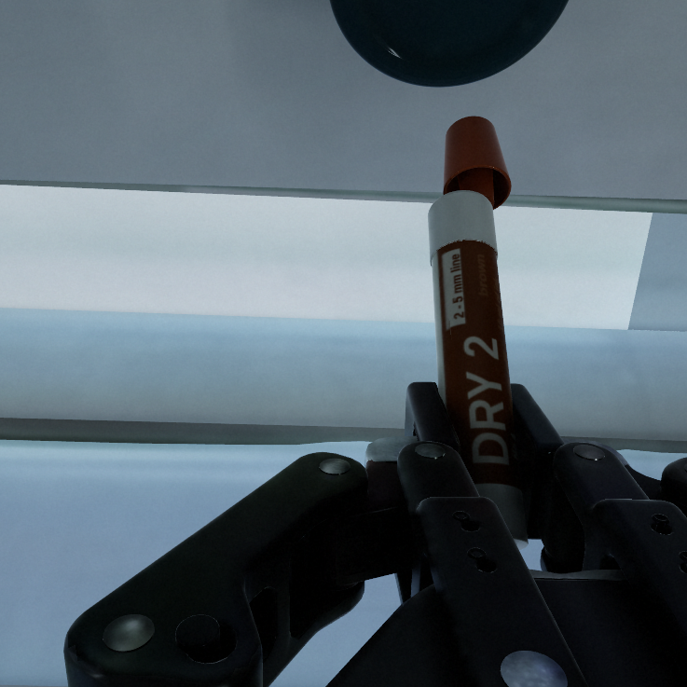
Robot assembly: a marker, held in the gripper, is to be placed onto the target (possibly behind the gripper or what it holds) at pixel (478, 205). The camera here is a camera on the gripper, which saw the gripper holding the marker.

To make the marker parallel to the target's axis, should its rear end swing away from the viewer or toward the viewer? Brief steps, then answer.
If it were straight, the marker would be seen about 46° from end-on
It's seen about 50° from end-on
Its rear end leans 50 - 46 = 4° away from the viewer, so its leading end points toward the viewer
Answer: Toward
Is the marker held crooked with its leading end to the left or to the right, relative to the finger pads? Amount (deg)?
1° right
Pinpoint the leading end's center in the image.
(459, 210)
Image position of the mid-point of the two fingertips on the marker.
(461, 419)
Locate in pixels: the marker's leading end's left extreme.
(427, 215)
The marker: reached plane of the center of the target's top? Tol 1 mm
Yes
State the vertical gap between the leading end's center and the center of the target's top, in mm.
1.0
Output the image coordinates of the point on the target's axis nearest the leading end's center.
(479, 208)
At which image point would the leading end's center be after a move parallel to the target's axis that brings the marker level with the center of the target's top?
(459, 208)
